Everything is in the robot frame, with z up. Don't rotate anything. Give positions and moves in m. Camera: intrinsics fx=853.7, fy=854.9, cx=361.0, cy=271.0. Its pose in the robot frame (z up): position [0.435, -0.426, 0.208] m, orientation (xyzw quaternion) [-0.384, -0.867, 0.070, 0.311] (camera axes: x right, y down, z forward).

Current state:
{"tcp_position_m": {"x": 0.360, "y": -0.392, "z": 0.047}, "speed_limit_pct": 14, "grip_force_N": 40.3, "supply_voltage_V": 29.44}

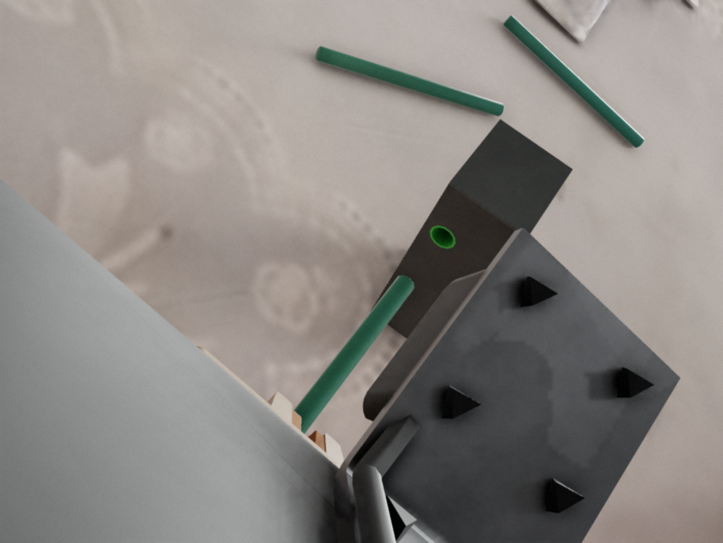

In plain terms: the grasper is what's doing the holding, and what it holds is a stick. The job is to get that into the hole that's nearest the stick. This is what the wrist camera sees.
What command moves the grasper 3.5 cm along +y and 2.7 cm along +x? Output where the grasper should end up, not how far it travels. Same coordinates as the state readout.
{"x": 0.387, "y": -0.357, "z": 0.047}
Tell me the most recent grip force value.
40.3 N
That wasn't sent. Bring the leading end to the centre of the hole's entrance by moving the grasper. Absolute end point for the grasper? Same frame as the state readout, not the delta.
{"x": 0.343, "y": -0.392, "z": 0.049}
